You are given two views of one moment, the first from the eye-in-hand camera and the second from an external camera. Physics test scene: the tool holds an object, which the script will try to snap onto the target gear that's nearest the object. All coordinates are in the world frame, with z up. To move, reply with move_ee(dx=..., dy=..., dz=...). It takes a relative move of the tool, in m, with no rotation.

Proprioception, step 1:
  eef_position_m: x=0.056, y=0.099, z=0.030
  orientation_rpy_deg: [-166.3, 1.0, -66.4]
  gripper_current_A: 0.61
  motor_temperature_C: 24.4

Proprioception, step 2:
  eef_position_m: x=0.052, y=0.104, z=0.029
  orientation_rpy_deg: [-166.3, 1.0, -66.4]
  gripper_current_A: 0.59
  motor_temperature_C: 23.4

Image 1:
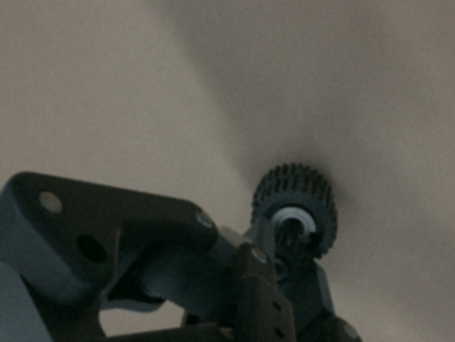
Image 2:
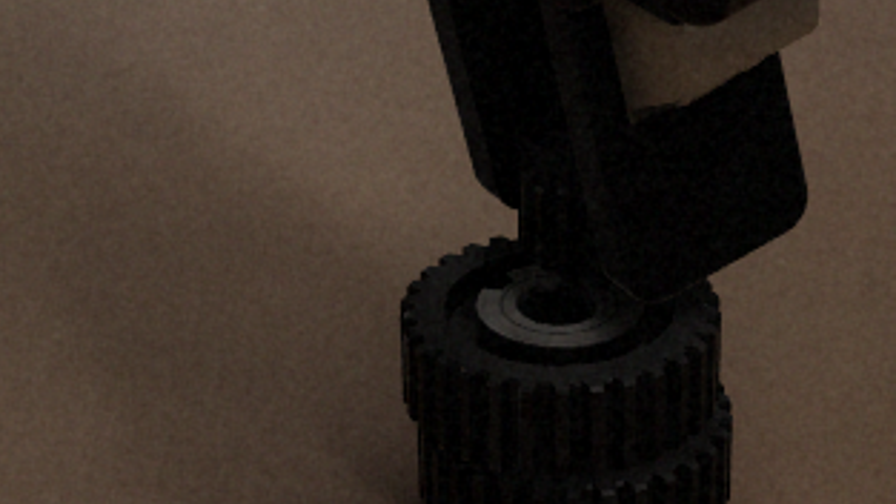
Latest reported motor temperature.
23.4 C
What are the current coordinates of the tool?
x=0.052, y=0.104, z=0.029
